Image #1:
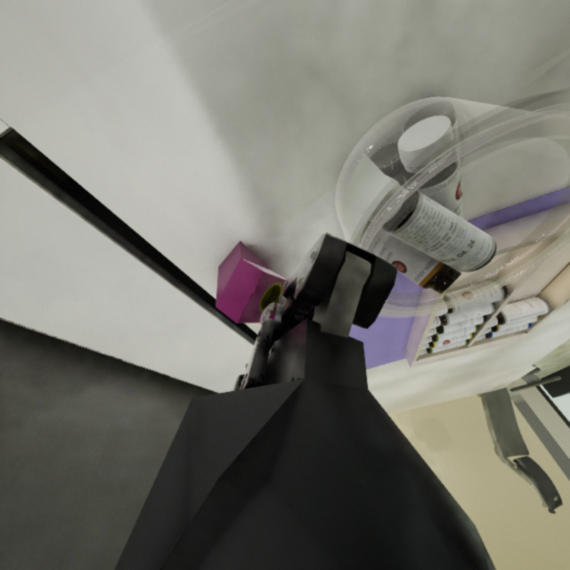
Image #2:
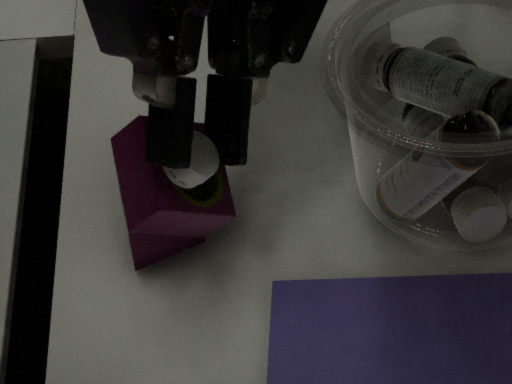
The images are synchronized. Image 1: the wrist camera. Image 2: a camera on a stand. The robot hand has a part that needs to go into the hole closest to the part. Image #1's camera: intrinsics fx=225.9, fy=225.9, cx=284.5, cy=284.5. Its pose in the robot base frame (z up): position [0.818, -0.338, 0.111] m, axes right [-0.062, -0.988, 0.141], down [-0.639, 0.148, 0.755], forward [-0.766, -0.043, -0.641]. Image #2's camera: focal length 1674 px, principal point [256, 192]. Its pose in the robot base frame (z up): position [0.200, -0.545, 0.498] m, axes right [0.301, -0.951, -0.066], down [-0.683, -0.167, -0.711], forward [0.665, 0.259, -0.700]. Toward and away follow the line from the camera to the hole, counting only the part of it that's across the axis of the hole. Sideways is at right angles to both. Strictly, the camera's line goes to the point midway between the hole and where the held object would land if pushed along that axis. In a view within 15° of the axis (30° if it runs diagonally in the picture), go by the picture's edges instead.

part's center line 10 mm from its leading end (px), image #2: [194, 156]

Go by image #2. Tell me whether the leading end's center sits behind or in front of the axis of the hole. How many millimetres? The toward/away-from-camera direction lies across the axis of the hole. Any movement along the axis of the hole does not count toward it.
9.0 mm in front

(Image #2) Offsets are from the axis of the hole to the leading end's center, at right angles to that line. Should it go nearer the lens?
No
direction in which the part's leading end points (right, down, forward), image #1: [-0.77, -0.44, 0.46]
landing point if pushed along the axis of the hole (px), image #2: [174, 171]
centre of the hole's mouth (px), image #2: [196, 176]
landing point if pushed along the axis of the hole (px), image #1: [263, 310]
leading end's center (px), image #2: [181, 166]

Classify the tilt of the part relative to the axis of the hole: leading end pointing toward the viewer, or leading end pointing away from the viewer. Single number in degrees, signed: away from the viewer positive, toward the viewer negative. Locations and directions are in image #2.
-1.6
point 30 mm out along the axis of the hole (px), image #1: [301, 317]
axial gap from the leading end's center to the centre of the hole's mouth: 5.3 mm
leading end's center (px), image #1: [268, 313]
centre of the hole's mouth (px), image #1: [271, 297]
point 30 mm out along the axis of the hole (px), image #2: [237, 146]
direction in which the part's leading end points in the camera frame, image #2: [-0.61, 0.43, 0.67]
